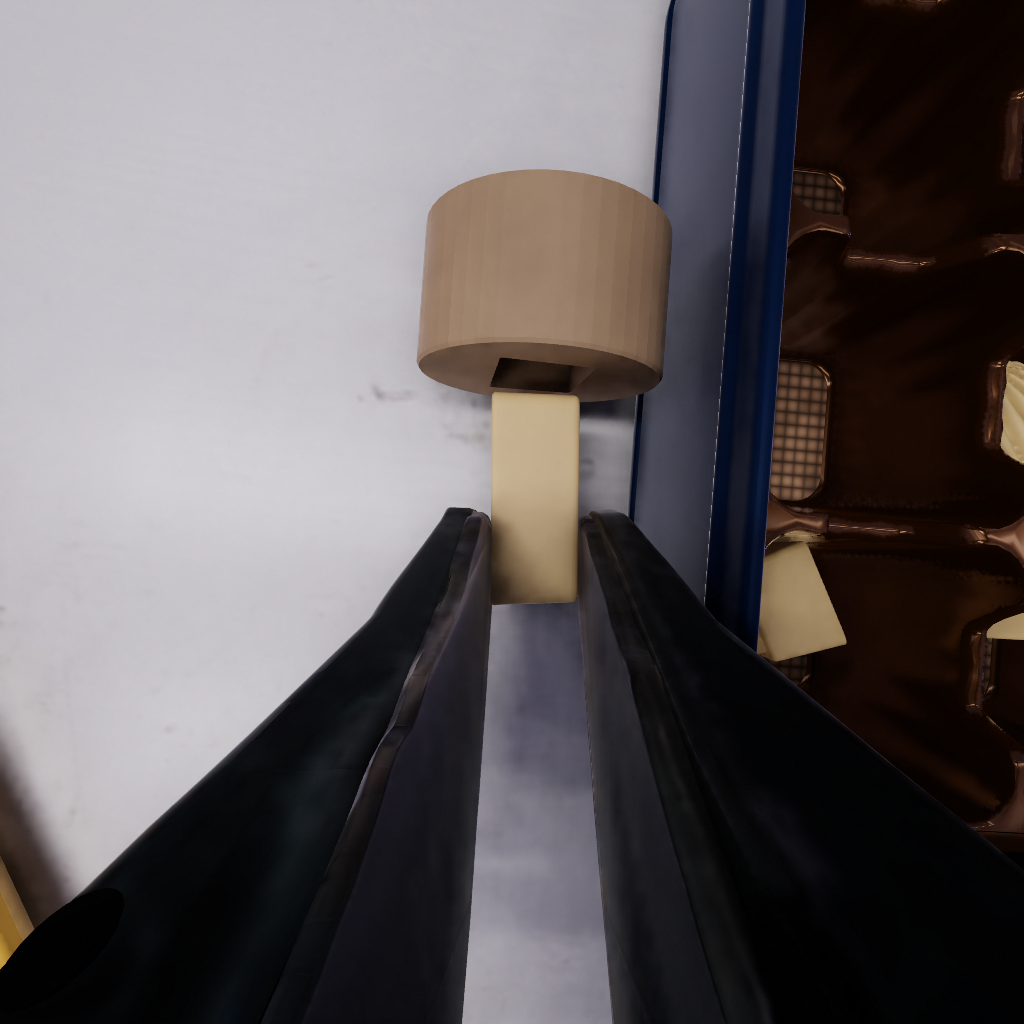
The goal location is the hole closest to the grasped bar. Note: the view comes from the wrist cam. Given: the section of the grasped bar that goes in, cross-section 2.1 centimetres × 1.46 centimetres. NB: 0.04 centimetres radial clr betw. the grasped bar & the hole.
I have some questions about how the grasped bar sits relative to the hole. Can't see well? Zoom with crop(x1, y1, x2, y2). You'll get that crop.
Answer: crop(380, 280, 760, 660)
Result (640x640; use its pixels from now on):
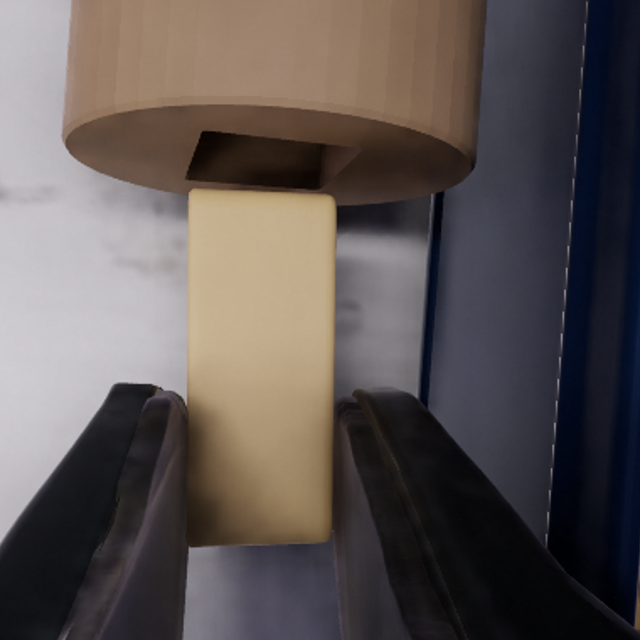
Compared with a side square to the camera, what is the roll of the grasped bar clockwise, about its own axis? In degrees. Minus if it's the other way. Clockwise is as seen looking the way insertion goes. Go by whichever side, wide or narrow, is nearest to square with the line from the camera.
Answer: -1
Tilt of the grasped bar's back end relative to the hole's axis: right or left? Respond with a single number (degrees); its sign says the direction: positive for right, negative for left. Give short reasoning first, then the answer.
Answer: Leading end at (264, 201)
30 mm back along its center line: (263, 480)
If it were straight, that would be at (244, 480)
The difference has a component of 18.8 px right
At about 9.29 px/mm, that's 18.8 / 9.29 = 2.0 mm
Its back end leans asin(2.0 / 30) = 4° that way, so its leading end points left
Answer: 4
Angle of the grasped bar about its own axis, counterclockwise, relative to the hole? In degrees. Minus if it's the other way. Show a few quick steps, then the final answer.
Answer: Across its leading end, its midline runs from (197, 202) to (332, 201)
Matched to the hole, that would run from (197, 200) to (330, 203)
So it's rolled about 10° counterclockwise
Answer: 10
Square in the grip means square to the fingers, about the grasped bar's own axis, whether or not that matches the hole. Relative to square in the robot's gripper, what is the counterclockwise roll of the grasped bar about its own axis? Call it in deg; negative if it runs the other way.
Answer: 3
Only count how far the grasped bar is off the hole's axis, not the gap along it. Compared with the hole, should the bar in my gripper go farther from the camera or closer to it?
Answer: It should go closer to the camera.
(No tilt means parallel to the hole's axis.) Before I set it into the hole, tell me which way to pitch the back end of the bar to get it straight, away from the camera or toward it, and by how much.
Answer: Toward the camera by 2°
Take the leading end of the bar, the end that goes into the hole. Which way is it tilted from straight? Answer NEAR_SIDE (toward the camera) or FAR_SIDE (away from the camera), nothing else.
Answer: NEAR_SIDE
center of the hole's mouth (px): (266, 165)
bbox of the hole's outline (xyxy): [184, 130, 360, 189]
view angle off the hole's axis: 77 degrees
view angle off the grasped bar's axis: 81 degrees
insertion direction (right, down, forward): [0.07, -1.00, 0.01]
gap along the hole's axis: 3.0 mm
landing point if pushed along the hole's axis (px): (266, 173)
